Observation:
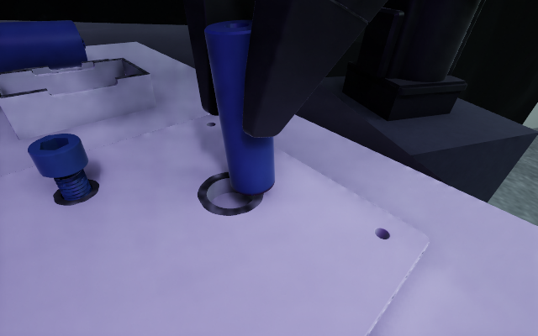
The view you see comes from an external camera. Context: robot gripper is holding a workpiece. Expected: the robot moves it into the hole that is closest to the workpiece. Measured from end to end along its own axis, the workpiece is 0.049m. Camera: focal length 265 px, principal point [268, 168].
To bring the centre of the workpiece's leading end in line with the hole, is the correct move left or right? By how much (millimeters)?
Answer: left, 7 mm

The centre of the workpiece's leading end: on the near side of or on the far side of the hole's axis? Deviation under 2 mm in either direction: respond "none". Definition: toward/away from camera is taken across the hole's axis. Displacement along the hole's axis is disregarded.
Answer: far side

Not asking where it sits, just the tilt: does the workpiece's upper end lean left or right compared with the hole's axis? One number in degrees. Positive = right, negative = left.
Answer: -6

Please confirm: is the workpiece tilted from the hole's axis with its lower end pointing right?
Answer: yes

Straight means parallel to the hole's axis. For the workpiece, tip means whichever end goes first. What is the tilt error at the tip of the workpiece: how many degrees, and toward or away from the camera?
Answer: 2° away from the camera

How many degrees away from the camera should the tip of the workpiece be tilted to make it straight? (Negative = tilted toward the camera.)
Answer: -2°
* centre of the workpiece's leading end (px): [253, 181]
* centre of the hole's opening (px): [231, 191]
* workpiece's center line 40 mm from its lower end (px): [240, 64]
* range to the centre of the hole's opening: 9.2 cm
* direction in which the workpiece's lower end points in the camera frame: [0.04, 0.79, 0.61]
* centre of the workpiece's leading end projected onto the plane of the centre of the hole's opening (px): [252, 184]
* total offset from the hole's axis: 8 mm
